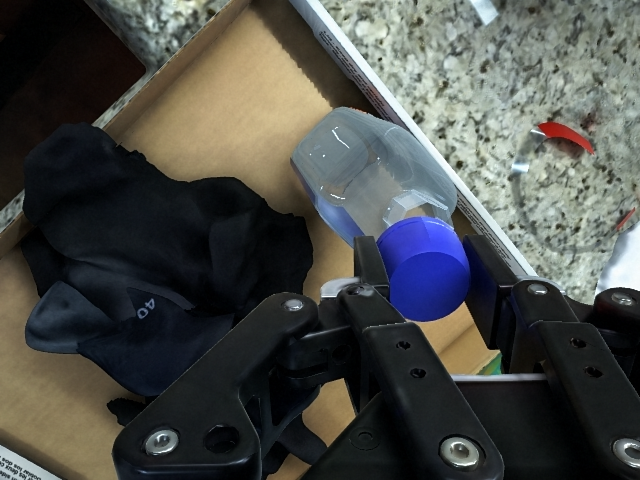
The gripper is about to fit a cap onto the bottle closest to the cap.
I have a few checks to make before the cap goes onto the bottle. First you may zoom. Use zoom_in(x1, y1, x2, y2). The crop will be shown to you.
zoom_in(260, 120, 470, 330)
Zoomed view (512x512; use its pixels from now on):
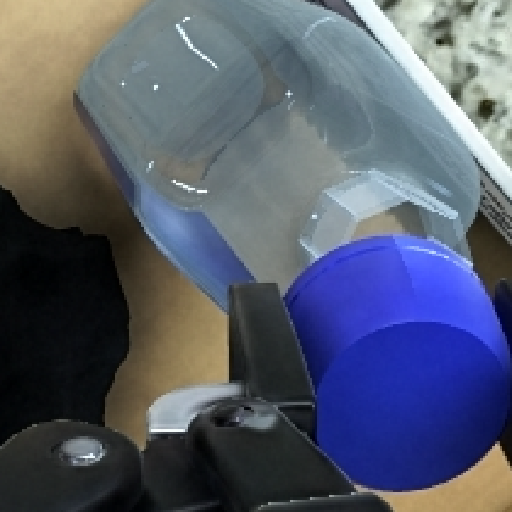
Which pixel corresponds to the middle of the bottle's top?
[401, 266]
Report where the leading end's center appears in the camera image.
[379, 334]
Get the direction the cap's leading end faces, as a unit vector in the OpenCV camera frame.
[-0.01, -0.41, 0.91]
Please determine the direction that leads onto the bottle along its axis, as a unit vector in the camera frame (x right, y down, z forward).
[-0.17, -0.32, 0.93]
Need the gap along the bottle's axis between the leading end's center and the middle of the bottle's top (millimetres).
31 mm
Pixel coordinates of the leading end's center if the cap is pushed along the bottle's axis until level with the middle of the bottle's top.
[315, 270]
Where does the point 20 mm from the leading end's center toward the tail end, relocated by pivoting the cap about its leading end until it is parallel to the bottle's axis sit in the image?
[434, 388]
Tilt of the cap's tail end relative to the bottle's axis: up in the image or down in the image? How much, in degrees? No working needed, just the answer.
down, 5°
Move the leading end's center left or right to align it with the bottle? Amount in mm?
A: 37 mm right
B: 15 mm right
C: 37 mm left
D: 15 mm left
B
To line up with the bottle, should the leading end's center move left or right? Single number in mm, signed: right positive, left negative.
15
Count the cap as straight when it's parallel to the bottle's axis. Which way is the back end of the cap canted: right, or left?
It's canted left.
